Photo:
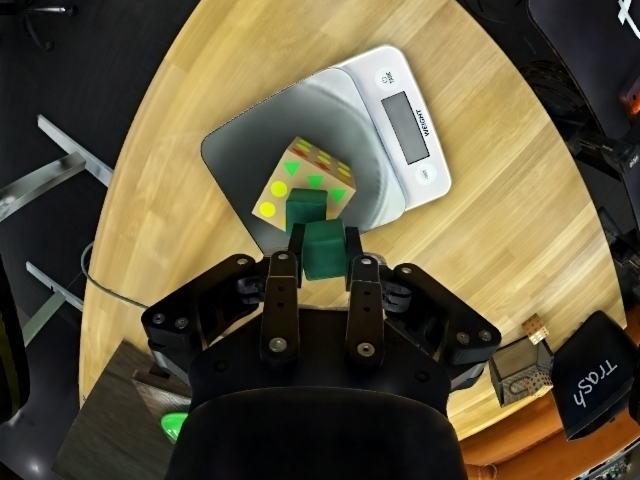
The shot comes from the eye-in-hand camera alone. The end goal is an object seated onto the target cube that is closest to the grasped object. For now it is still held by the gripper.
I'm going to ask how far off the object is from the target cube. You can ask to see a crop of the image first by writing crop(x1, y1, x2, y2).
crop(280, 170, 400, 290)
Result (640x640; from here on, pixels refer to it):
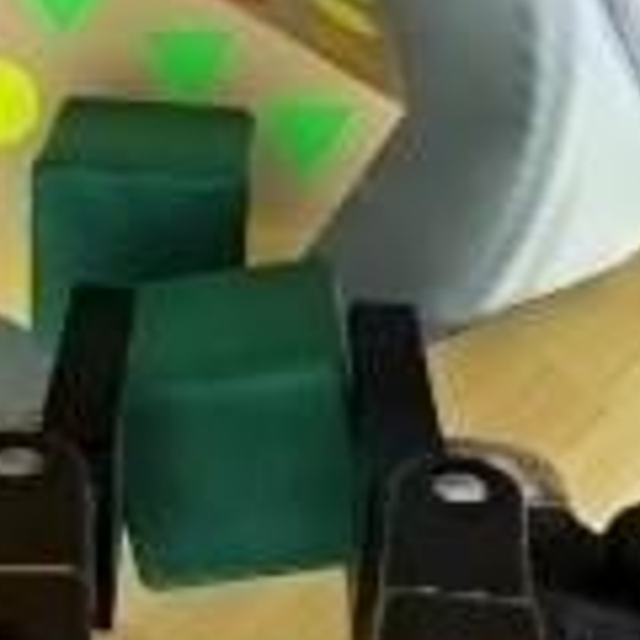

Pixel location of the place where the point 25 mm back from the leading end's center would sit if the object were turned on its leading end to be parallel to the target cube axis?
(229, 482)

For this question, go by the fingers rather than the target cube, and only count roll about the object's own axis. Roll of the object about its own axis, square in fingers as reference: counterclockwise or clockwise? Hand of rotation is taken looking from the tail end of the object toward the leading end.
Counterclockwise

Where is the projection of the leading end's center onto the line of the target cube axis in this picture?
(127, 299)

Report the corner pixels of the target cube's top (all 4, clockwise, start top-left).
(29, 165), (248, 181), (234, 373), (28, 357)

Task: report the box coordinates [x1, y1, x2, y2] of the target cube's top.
[28, 165, 248, 373]

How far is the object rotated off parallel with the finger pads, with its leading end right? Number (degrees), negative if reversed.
0

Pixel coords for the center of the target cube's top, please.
(134, 271)

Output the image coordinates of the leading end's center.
(240, 363)

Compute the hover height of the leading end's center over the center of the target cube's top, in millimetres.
7.2 mm

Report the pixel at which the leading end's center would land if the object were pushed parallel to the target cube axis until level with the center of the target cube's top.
(242, 334)

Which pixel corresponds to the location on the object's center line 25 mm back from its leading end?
(238, 484)

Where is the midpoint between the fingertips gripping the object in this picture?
(239, 370)

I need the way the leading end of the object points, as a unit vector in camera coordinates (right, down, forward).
[0.02, -0.50, 0.87]

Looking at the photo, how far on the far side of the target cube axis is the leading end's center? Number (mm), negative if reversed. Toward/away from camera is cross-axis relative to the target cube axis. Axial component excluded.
6.0

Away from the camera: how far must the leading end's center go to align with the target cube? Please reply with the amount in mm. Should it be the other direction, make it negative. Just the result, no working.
-6.0

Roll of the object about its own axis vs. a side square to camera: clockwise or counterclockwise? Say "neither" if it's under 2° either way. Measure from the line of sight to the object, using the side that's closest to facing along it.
Counterclockwise

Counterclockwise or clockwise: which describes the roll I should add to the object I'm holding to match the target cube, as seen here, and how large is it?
Clockwise, 14°.

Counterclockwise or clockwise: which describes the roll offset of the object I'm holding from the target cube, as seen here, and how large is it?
Counterclockwise, 14°.
